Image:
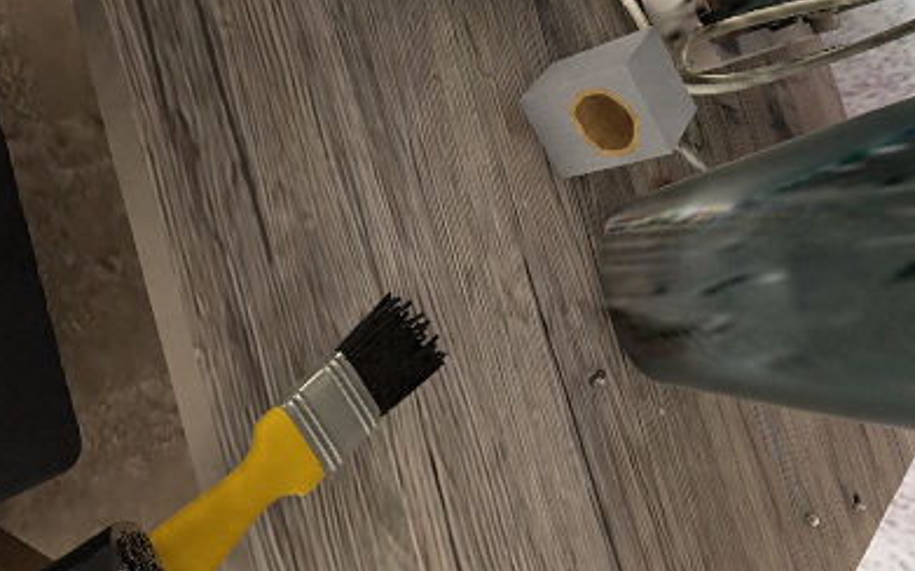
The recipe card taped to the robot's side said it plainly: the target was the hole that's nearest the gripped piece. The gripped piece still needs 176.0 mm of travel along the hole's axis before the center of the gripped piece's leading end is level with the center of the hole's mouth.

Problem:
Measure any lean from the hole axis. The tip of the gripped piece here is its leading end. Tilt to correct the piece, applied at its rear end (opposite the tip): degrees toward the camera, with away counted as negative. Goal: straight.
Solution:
7°
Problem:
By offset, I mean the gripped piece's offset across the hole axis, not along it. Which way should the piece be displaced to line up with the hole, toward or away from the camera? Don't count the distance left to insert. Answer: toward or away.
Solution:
away
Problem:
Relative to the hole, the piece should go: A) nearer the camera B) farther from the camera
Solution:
B
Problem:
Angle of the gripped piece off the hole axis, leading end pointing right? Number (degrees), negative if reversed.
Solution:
7
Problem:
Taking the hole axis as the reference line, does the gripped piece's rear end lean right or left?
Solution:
left
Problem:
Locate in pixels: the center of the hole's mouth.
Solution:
[605, 121]
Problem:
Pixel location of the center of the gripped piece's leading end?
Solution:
[417, 325]
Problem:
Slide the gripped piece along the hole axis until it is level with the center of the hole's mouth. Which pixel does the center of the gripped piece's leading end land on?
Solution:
[594, 95]
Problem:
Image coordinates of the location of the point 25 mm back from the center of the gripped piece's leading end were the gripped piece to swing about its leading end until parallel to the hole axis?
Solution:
[379, 376]
